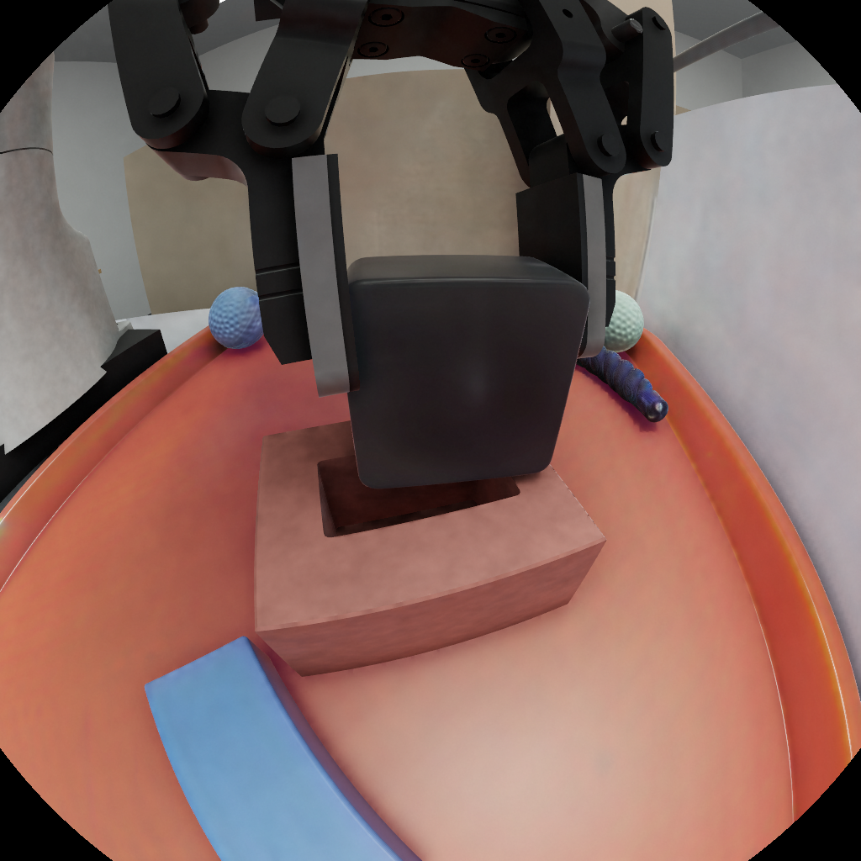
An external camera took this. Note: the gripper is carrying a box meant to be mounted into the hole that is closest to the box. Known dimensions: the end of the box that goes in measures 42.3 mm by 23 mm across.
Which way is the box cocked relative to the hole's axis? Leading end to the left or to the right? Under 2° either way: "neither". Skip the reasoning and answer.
neither
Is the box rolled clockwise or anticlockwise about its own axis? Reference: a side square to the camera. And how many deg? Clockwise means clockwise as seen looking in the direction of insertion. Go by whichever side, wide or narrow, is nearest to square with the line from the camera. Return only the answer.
13° anticlockwise
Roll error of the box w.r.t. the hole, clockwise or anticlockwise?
Clockwise
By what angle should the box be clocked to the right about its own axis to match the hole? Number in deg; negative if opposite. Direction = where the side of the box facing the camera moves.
8
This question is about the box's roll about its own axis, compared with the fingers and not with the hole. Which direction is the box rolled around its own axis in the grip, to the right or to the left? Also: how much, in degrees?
11° left
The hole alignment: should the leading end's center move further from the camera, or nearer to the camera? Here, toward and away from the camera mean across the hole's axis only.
Nearer
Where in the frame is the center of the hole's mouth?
(414, 478)
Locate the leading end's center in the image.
(450, 450)
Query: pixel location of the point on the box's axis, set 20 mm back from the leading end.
(455, 375)
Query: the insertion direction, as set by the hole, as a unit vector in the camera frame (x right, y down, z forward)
[0.00, 0.80, 0.60]
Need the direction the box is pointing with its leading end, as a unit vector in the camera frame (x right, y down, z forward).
[-0.02, 0.79, 0.61]
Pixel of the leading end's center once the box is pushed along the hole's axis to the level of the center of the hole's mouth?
(450, 458)
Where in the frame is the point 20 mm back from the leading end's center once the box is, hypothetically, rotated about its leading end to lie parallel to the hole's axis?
(453, 375)
